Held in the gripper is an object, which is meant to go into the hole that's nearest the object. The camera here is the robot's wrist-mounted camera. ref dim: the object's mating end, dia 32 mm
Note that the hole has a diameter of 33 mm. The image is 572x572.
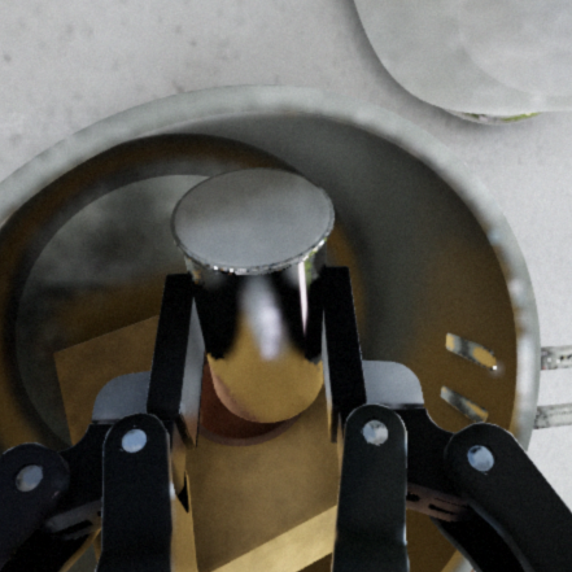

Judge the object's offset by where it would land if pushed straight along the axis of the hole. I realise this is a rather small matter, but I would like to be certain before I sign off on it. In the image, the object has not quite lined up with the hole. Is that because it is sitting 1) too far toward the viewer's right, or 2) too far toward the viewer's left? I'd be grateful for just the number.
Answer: 1
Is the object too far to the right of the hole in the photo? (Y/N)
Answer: Y
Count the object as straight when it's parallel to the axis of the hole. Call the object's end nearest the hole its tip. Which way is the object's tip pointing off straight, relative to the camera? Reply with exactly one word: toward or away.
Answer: away
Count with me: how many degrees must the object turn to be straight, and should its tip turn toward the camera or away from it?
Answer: 4 degrees, toward the camera.
